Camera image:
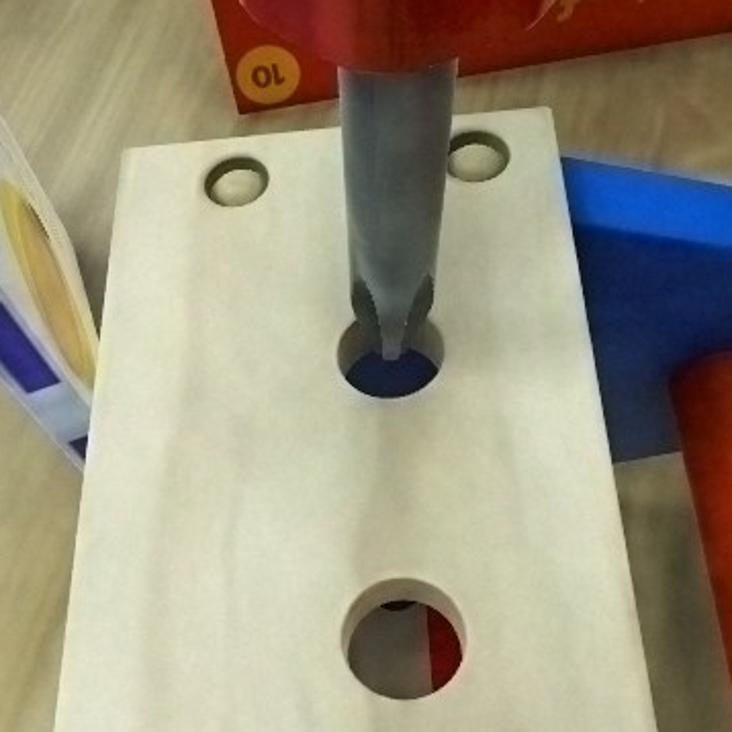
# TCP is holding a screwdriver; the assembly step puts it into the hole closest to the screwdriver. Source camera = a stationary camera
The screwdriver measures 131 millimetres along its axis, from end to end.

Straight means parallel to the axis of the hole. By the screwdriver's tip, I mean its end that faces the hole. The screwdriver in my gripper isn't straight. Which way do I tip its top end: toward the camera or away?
Away from the camera.

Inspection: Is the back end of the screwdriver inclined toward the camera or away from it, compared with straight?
The back end is inclined 2° toward the camera.

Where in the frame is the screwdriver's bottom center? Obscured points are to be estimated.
(390, 348)

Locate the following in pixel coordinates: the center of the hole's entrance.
(390, 351)

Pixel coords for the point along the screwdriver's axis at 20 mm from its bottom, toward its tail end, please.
(393, 250)

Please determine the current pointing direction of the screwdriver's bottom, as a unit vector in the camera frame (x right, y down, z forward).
[0.08, 0.36, 0.93]

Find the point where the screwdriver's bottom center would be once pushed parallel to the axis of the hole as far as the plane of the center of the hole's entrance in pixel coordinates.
(390, 353)

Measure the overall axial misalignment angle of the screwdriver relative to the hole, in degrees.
3
